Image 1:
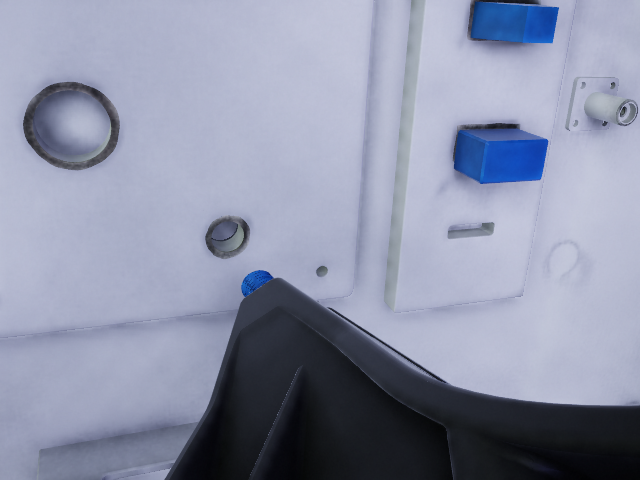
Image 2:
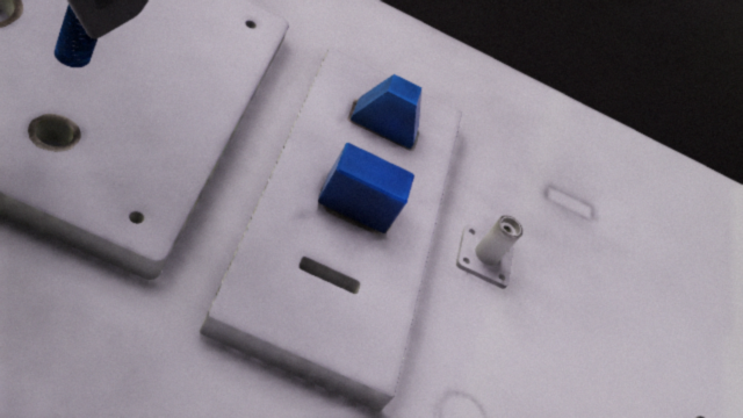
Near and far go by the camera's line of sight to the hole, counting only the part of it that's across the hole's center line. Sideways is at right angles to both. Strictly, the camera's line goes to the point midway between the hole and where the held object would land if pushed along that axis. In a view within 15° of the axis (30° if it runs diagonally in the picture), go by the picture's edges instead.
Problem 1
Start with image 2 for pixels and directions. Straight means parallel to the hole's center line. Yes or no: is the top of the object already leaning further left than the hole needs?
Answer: no
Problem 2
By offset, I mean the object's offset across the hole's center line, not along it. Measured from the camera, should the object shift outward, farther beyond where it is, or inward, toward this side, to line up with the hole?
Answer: Outward
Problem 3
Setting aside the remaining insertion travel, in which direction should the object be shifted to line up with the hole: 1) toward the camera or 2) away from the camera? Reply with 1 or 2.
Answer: 2
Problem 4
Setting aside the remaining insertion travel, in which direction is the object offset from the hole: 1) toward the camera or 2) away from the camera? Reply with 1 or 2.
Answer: 1
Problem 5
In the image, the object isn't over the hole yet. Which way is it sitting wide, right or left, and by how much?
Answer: Right, 1 mm
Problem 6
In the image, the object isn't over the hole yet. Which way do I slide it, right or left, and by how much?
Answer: Left, 1 mm
